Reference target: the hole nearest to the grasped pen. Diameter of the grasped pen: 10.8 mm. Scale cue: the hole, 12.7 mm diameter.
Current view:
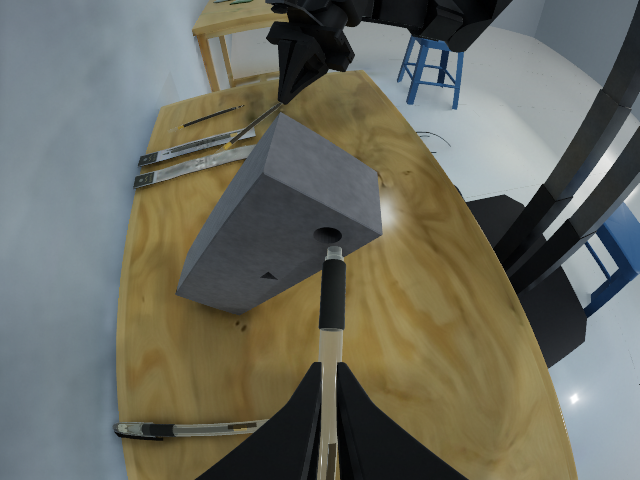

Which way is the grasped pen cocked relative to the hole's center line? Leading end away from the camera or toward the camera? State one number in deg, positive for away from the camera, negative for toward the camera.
-7
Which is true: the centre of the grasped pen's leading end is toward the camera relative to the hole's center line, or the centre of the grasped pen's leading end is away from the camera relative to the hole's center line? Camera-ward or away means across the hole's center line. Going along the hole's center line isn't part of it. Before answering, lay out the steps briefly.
Leading end at (334, 249), hole at (327, 235)
Gap along the axis ≈ 1.6 mm
Pushed straight in, it lands at (334, 246)
Its miss has a component of 10.1 px away from the camera
Scale that way ≈ 1.21 px/mm
Offset = 10.1 / 1.21 = 8.3 mm
Answer: away
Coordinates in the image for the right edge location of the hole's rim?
(342, 236)
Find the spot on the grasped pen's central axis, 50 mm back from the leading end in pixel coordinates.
(330, 360)
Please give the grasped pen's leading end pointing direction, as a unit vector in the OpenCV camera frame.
[0.05, -0.90, 0.44]
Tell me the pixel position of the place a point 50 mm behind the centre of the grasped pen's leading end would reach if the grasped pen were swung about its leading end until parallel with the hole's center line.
(329, 359)
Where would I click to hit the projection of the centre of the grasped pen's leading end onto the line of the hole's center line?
(327, 238)
